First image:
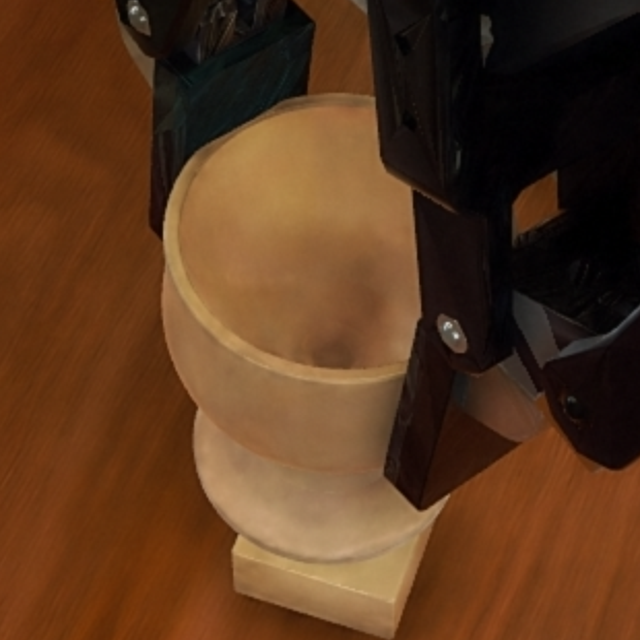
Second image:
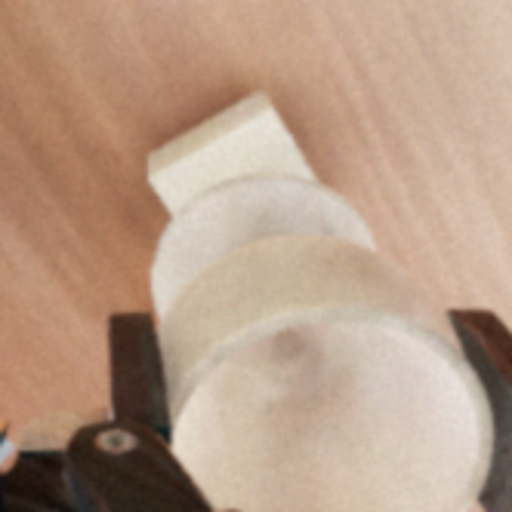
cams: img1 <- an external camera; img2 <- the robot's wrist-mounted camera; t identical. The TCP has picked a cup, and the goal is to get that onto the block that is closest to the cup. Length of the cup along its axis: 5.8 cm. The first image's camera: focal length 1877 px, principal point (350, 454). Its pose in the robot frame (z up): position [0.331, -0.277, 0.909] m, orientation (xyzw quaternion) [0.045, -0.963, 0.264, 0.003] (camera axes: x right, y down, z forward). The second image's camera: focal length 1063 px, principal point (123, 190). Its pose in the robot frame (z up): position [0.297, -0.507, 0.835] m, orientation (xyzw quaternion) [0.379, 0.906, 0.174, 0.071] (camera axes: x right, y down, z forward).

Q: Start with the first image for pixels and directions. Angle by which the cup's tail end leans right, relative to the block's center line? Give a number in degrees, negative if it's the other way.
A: +1.0
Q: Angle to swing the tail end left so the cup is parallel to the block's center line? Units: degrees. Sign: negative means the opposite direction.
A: +1.0
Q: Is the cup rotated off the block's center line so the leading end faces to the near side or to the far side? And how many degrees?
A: Far side, 1.1°
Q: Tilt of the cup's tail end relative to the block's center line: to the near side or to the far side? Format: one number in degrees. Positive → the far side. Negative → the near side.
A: -1.1
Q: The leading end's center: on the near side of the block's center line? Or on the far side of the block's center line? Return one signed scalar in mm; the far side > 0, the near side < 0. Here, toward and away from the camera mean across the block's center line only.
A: -4
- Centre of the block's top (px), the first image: (340, 504)
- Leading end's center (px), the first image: (327, 448)
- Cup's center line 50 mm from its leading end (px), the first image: (340, 264)
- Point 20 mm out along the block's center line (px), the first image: (343, 443)
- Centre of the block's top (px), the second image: (242, 200)
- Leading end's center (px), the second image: (262, 272)
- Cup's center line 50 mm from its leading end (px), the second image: (315, 426)
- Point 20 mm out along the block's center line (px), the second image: (254, 240)
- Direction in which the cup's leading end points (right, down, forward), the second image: [-0.03, -0.37, 0.93]
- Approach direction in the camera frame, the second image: [0.00, -0.37, 0.93]
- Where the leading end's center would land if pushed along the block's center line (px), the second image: (247, 220)
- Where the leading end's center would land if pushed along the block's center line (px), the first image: (324, 524)
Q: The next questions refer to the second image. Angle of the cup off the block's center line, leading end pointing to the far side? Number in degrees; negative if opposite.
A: -0.4
